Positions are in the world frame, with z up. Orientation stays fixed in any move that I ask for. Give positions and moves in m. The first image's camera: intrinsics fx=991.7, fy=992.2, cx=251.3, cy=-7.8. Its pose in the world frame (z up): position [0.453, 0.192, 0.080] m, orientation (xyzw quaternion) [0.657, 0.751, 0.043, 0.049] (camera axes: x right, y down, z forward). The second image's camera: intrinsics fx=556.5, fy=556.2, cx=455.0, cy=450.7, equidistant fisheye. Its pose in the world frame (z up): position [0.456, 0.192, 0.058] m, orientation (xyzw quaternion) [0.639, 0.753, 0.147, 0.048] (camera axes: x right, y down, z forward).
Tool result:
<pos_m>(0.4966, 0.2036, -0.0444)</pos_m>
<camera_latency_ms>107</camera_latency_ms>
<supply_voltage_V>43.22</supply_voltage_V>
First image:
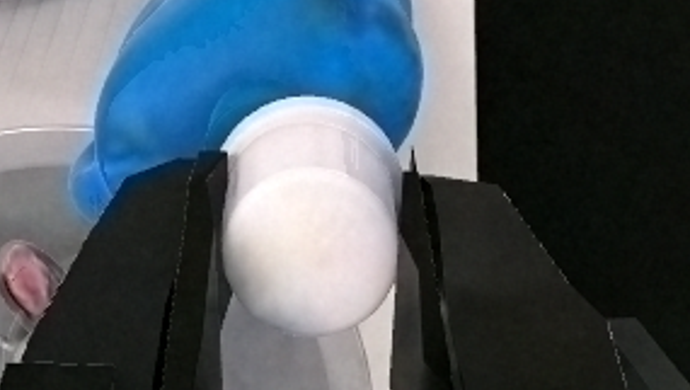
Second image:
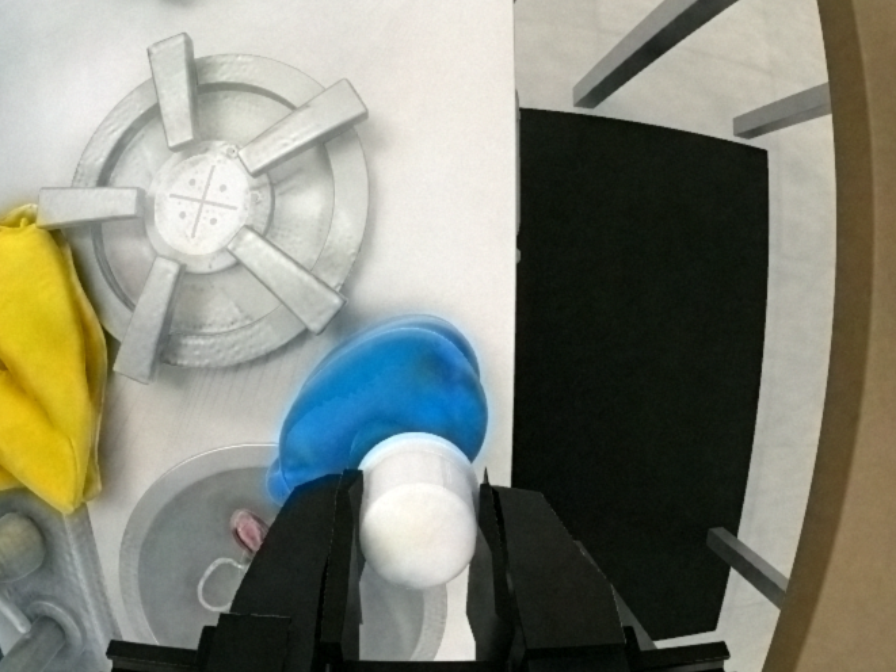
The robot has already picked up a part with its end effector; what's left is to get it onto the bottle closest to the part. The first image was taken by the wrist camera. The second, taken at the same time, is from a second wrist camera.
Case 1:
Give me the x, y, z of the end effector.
(0.4966, 0.2036, -0.0444)
